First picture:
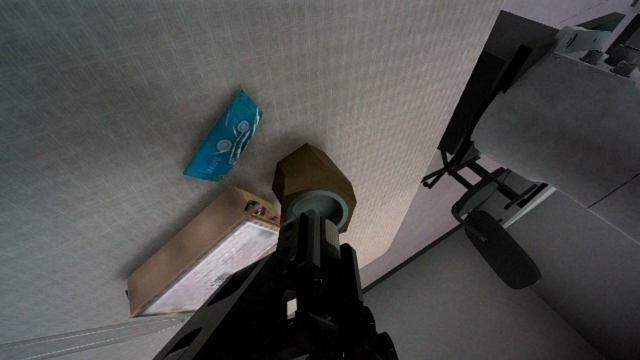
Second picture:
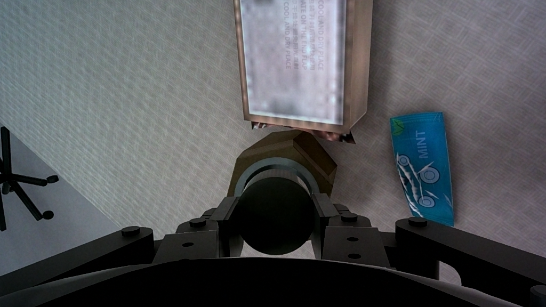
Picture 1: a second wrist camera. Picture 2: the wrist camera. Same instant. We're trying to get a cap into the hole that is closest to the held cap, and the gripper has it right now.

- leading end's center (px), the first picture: (314, 233)
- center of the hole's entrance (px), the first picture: (317, 214)
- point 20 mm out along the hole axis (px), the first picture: (319, 237)
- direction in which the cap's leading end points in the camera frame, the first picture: [0.00, -0.59, 0.81]
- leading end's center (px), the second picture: (276, 202)
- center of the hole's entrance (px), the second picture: (276, 199)
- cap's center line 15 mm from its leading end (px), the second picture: (275, 211)
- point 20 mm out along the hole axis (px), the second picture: (275, 213)
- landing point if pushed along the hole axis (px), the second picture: (277, 193)
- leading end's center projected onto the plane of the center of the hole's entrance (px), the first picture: (313, 216)
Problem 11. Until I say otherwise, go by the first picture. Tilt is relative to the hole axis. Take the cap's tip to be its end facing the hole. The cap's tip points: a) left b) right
b
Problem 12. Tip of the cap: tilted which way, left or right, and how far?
4° to the right
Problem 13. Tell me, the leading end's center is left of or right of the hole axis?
left
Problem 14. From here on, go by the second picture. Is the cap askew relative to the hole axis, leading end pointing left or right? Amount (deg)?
1° left
